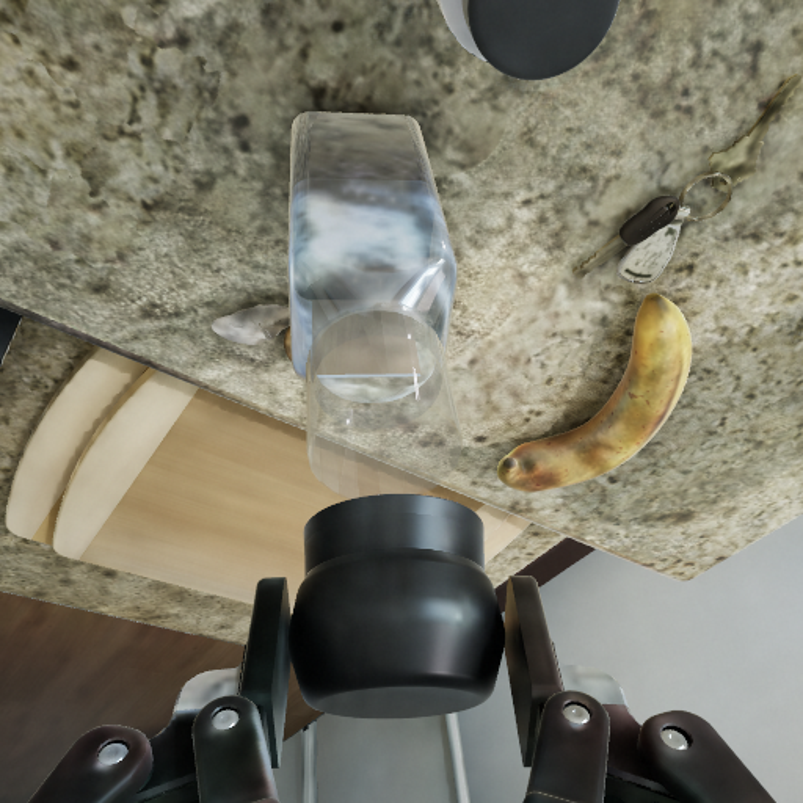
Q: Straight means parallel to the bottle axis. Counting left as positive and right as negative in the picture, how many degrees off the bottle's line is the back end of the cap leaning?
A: 4°
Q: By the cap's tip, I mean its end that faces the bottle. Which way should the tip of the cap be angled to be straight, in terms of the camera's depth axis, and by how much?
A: Away from the camera, 12°
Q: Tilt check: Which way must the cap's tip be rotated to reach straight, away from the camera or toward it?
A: The tip must be rotated 12° away from the camera.
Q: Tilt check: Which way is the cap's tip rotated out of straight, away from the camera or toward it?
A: The tip is rotated 12° toward the camera.
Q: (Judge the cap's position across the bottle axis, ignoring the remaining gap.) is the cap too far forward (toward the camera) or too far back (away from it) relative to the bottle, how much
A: too far back, 5.4 mm
